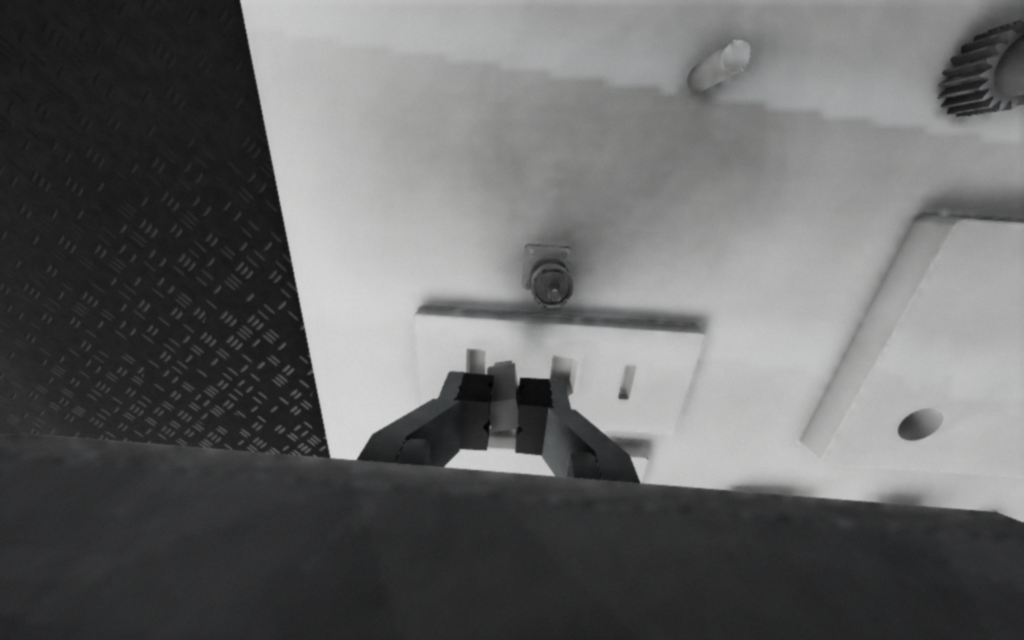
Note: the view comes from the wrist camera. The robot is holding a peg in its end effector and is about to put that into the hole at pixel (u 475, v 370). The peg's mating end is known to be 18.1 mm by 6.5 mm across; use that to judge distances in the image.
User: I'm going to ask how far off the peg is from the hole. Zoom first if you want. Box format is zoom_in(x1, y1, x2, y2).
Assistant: zoom_in(420, 320, 580, 480)
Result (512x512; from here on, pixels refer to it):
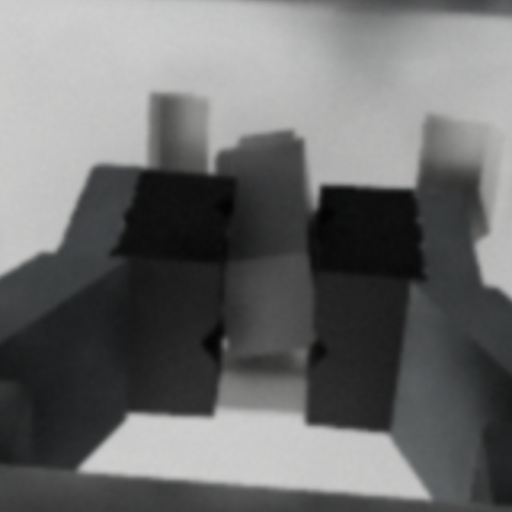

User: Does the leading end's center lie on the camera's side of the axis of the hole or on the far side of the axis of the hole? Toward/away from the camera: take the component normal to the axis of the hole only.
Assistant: Camera's side

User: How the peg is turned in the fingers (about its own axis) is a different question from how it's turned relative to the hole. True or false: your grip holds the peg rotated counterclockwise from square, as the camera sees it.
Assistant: True

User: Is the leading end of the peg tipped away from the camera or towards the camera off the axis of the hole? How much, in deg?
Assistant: 12.8 degrees away

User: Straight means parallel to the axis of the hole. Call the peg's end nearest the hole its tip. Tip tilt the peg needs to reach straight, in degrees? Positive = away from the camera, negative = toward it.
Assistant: -12.8°

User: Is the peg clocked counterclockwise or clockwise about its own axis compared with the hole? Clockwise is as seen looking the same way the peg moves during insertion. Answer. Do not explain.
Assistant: Counterclockwise

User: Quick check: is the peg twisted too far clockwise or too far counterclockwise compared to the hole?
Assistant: counterclockwise

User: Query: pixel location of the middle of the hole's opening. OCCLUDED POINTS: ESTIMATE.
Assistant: (177, 162)

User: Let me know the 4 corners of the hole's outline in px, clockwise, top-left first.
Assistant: (149, 91), (210, 95), (205, 230), (147, 226)

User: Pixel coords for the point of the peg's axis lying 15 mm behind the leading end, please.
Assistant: (273, 258)

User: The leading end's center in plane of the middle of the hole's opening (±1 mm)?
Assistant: No

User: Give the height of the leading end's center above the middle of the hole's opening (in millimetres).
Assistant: 14.9

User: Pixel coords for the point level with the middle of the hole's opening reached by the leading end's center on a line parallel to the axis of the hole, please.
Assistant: (282, 142)
